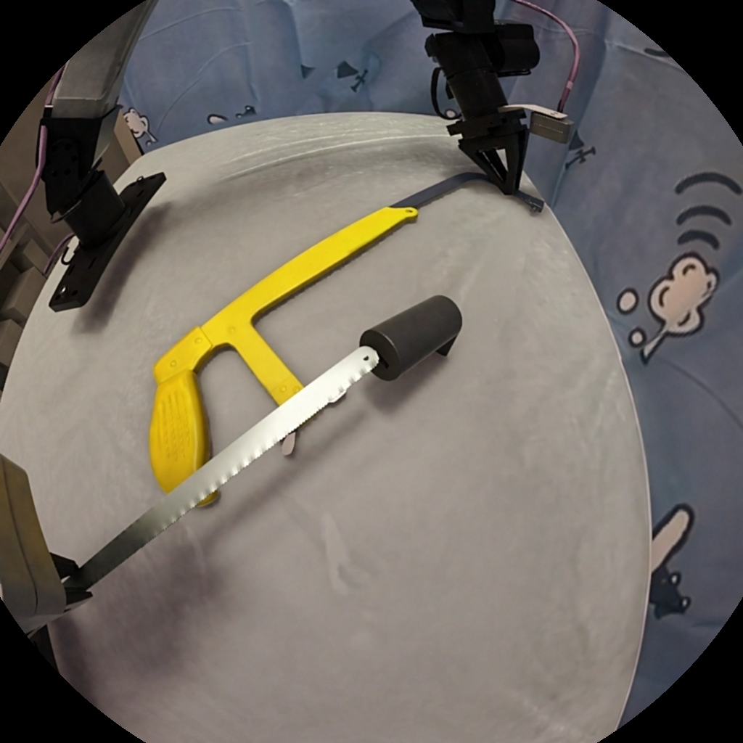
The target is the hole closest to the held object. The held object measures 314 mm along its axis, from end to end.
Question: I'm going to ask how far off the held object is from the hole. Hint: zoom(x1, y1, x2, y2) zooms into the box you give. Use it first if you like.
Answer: zoom(320, 310, 420, 410)
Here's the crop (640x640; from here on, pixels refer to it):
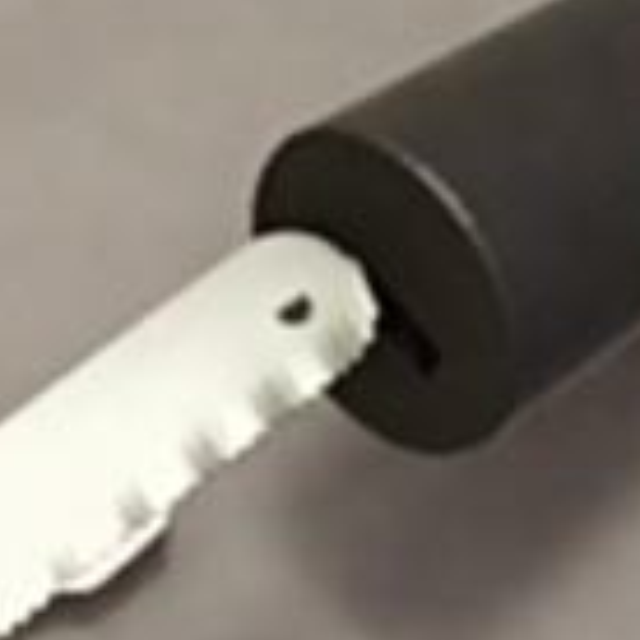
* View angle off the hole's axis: 54°
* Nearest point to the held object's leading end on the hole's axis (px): (325, 327)
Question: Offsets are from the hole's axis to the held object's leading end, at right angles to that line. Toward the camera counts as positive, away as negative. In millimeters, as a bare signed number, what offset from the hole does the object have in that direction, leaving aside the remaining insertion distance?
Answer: 7.6
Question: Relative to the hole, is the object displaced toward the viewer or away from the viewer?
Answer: Toward the viewer
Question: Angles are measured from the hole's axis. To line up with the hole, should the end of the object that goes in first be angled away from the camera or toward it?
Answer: away
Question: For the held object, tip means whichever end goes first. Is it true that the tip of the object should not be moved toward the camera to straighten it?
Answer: Yes
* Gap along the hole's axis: 5.4 mm
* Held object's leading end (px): (355, 264)
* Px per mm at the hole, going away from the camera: 7.6
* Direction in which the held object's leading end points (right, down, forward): [0.75, -0.58, 0.33]
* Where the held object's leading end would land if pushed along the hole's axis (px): (406, 233)
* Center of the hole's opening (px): (374, 297)
